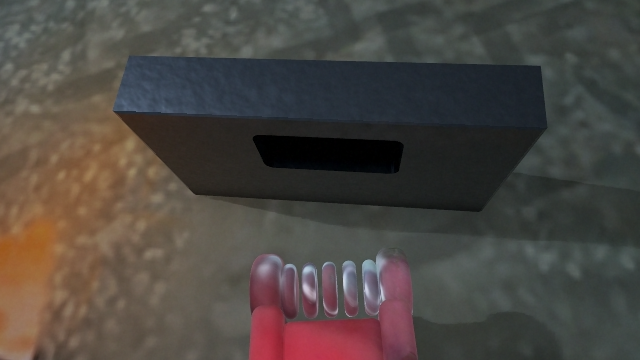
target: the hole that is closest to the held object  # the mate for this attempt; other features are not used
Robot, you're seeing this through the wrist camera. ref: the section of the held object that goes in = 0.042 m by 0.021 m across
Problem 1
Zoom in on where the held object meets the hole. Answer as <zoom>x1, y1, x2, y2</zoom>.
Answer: <zoom>180, 20, 520, 360</zoom>
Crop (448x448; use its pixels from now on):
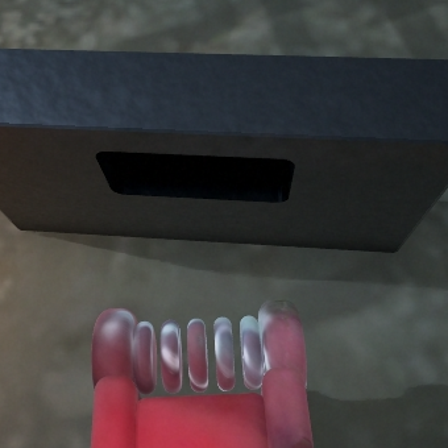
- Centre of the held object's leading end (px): [197, 308]
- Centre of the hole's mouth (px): [196, 178]
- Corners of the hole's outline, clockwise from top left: [92, 150], [296, 159], [287, 203], [113, 194]
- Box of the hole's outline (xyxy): [92, 150, 296, 203]
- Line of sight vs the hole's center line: 65 degrees
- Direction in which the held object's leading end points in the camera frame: [-0.02, -0.83, 0.56]
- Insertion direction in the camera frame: [0.09, -0.92, 0.37]
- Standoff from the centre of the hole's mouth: 31.0 mm
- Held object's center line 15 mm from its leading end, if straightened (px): [191, 379]
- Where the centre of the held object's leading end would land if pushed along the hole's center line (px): [208, 180]

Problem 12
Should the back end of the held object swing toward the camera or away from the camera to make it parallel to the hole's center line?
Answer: Away

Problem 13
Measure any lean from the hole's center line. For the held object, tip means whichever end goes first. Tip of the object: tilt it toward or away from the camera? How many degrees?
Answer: Toward, 12°

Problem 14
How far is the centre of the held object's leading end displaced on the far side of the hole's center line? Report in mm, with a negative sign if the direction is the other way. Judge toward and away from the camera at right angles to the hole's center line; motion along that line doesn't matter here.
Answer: 0.3

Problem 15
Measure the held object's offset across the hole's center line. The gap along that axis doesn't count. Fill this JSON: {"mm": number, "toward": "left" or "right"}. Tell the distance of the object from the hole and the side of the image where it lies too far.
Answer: {"mm": 2.9, "toward": "right"}

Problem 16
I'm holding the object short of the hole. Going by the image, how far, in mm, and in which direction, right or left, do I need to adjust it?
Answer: 2.9 mm, left

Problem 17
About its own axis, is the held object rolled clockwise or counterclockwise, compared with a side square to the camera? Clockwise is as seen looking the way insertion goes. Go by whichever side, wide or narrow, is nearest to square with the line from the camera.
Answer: Counterclockwise

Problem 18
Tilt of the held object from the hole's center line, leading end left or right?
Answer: Left

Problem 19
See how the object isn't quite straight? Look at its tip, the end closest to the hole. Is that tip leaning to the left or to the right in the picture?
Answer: Left
